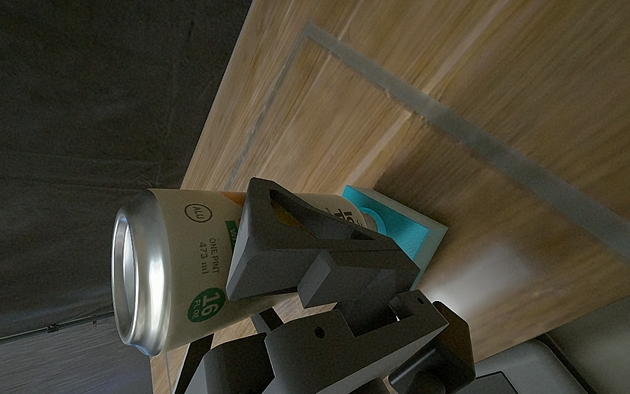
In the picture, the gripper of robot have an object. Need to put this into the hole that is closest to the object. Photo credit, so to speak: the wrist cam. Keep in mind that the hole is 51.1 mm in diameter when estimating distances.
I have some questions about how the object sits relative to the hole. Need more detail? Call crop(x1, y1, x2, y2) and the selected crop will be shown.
crop(160, 60, 450, 350)
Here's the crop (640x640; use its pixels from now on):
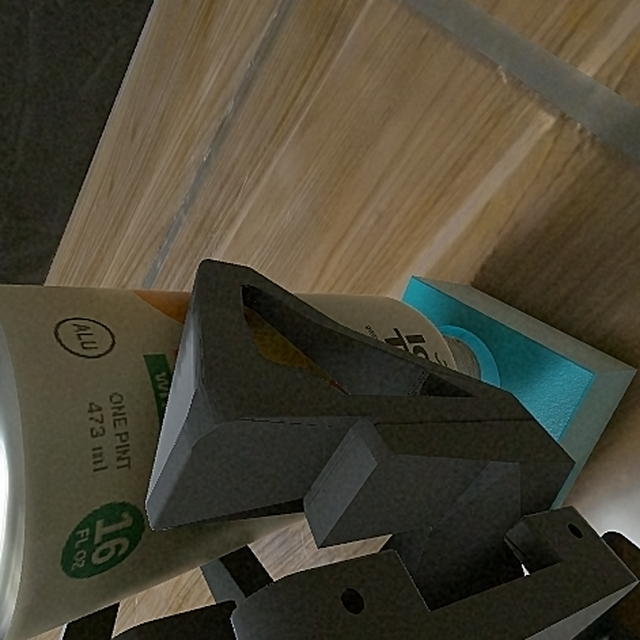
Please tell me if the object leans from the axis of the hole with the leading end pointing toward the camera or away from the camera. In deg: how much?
away, 1°
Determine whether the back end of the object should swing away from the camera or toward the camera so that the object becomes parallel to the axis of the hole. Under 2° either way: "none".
none
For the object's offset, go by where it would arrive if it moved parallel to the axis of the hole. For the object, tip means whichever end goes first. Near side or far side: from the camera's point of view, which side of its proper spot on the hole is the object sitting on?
Near side
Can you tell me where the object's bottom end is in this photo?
(447,372)
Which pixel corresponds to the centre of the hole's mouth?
(446,382)
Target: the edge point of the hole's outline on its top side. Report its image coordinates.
(441,326)
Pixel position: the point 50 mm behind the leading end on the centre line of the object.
(378,385)
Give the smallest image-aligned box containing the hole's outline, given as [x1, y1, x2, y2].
[401, 325, 499, 440]
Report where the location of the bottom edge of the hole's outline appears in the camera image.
(452,440)
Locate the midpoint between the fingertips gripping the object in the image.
(181,363)
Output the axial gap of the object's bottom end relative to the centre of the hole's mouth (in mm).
3.2 mm
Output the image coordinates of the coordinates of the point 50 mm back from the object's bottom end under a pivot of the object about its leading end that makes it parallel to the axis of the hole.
(374,377)
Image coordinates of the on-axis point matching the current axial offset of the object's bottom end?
(443,382)
